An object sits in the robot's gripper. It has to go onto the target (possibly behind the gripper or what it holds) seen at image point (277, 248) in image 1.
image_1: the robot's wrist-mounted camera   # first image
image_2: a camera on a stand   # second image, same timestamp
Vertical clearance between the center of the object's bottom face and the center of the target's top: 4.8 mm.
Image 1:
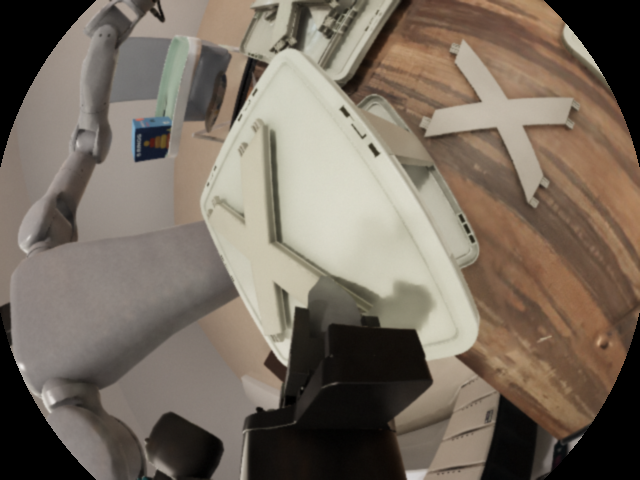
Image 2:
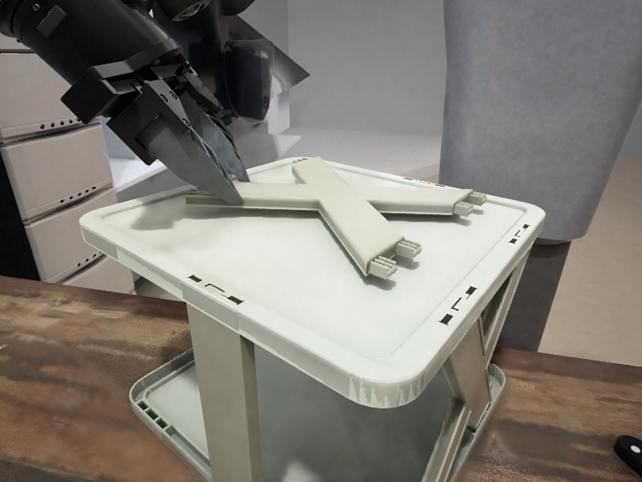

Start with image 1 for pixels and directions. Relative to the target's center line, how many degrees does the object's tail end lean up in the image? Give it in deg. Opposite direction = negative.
0.5
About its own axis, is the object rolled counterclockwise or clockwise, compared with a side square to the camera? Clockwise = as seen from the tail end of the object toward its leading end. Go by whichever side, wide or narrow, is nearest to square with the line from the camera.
Counterclockwise
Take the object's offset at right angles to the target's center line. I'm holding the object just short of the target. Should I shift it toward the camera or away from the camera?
I should shift it toward the camera.
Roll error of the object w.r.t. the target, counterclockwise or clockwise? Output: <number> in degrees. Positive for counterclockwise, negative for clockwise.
-0.2
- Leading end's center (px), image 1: (266, 250)
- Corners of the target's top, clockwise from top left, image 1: (285, 39), (486, 348), (283, 368), (197, 204)
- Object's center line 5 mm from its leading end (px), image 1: (262, 252)
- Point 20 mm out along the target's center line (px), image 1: (259, 255)
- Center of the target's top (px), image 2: (322, 211)
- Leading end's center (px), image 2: (334, 203)
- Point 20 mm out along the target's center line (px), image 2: (323, 185)
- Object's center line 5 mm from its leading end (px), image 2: (335, 196)
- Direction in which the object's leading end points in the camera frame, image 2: [-0.02, 0.90, 0.43]
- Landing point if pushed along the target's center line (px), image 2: (334, 209)
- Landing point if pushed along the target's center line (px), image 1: (270, 248)
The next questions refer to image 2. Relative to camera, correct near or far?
Near
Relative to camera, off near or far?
Far
